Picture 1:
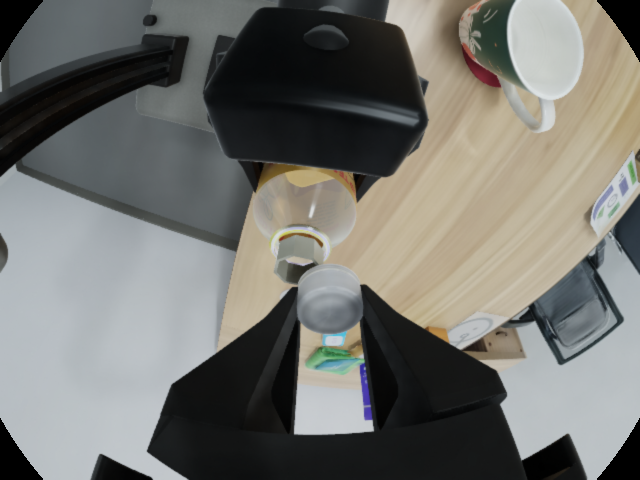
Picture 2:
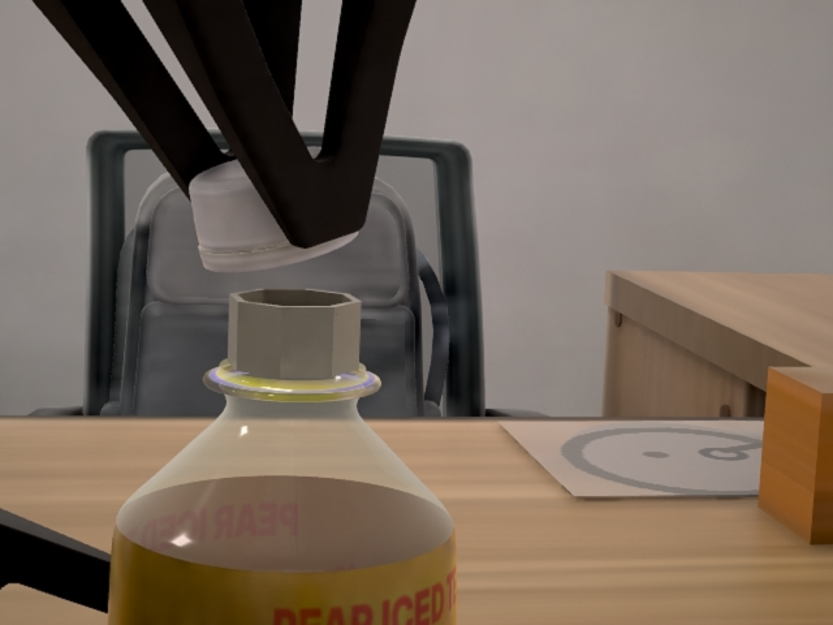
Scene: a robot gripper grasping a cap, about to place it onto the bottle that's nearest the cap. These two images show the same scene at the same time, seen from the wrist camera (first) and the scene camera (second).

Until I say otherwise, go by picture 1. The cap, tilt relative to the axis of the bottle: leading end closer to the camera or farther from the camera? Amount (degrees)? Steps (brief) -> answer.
Leading end at (329,290)
10 mm back along its center line: (329,304)
If it were straight, that would be at (329,308)
The difference has a component of 3.1 px closer to the camera
At about 1.17 px/mm, that's 3.1 / 1.17 = 2.6 mm
Its rear end leans asin(2.6 / 10) = 15° that way, so its leading end points farther from the camera
Answer: farther, 15°

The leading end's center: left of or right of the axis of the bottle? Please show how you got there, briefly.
Leading end at (329,290), bottle at (298,271)
Gap along the axis ≈ 7.2 mm
Pushed straight on, it lands at (329,278)
Its miss has a component of 31.5 px right
Scale that way ≈ 2.09 px/mm
Offset = 31.5 / 2.09 = 15.1 mm
Answer: right

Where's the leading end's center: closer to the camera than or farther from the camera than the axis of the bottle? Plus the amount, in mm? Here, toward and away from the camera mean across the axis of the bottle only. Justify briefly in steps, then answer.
Picture 1: leading end at (329,290), bottle at (298,271)
Picture 2: leading end at (280,247), bottle at (294,297)
Let g be the gap along the axis, d the offset away from picture 1's camera, and s the offset to the right in picture 1
s ≈ 15.0 mm
In picture 1 it looks 7.4 mm out along the axis: 0.78 g + 0.62 d - 0.05 s = 7.4
In picture 2 it looks -2.9 mm across the axis (right is positive): 0.9 d - 0.44 s = -2.9
Solving: g = 7.2 mm, d = 4.1 mm
Answer: farther, 4.1 mm

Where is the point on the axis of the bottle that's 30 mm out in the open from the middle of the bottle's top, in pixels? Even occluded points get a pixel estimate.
(292,328)

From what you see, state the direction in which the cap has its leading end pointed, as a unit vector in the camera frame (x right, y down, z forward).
[0.00, -0.48, 0.88]

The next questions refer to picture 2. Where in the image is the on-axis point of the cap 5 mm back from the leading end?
(275,222)

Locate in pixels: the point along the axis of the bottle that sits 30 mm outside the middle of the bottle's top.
(299,129)

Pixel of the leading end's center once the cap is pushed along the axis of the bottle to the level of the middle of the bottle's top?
(279,285)

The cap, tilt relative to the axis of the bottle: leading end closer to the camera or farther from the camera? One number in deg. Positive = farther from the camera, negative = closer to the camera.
7

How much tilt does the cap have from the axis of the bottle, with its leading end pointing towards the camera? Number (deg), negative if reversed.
-7

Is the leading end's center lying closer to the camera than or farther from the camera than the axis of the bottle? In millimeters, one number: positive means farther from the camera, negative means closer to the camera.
15.3

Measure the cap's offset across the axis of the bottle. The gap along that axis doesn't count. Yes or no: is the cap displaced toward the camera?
No
